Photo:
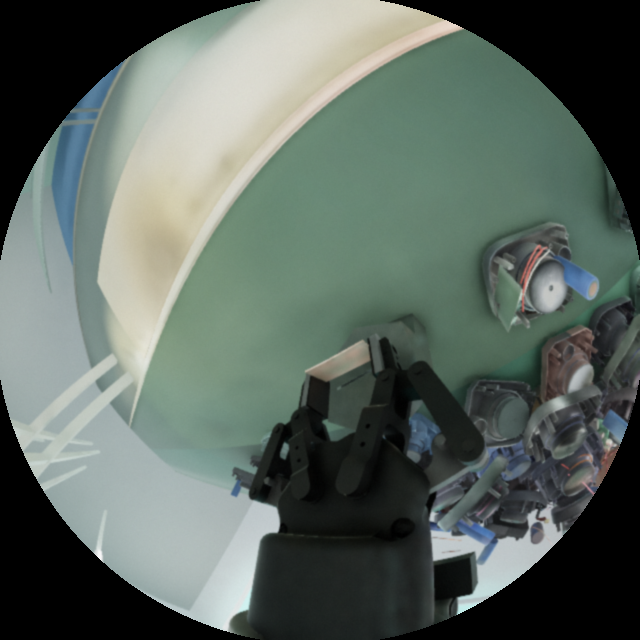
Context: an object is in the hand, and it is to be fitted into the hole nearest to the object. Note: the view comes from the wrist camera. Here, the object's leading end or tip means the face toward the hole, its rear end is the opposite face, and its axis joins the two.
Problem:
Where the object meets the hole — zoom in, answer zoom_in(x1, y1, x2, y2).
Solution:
zoom_in(320, 320, 440, 440)
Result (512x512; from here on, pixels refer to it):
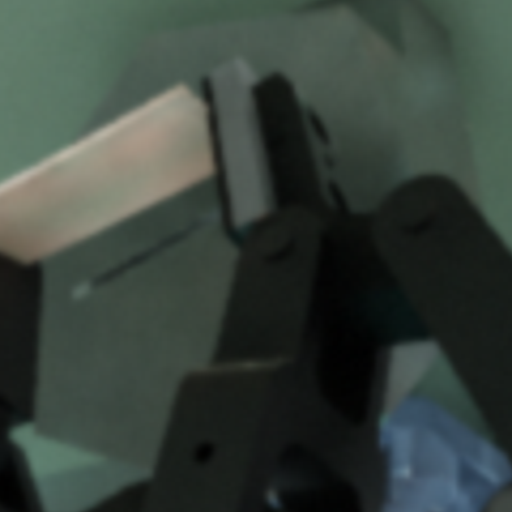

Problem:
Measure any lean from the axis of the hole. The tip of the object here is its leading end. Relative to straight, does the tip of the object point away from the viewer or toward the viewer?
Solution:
away
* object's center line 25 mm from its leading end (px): [48, 165]
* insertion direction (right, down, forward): [0.74, 0.45, 0.50]
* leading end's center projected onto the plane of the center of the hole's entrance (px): [199, 242]
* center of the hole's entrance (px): [187, 231]
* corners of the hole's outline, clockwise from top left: [88, 281], [295, 162], [298, 172], [90, 291]

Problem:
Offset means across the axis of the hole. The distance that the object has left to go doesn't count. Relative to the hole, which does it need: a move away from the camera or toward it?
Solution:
away
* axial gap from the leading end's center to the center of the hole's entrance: 19.0 mm

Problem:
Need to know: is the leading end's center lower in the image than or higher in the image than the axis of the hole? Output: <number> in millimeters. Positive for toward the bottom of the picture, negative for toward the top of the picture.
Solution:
+0.7
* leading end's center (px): [135, 211]
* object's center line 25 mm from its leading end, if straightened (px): [35, 161]
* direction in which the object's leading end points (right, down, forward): [0.66, 0.45, 0.61]
